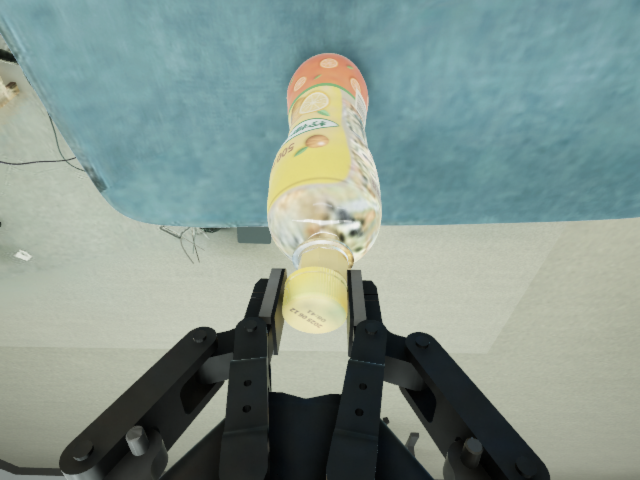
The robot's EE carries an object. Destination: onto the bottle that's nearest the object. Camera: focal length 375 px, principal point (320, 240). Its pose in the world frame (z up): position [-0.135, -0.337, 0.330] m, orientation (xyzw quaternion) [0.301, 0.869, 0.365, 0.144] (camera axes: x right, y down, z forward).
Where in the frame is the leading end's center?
(316, 288)
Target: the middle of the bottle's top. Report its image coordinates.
(322, 283)
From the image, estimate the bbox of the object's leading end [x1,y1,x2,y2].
[284, 266, 347, 307]
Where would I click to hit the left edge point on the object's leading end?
(284, 286)
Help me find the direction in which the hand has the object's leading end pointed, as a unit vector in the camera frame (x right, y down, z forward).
[0.04, -0.67, 0.74]
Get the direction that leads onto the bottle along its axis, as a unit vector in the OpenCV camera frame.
[0.03, -0.72, 0.69]
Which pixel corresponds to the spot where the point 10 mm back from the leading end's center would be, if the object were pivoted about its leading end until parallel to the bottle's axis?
(315, 305)
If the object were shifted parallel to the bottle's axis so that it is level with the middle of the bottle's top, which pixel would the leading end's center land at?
(316, 283)
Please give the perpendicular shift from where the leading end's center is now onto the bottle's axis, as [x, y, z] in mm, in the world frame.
[-2.4, 1.7, 0.0]
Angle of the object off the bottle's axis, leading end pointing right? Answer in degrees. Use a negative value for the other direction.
1
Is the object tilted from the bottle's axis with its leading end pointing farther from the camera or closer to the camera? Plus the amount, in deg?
4° farther
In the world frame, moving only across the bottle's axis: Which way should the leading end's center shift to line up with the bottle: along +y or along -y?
+y
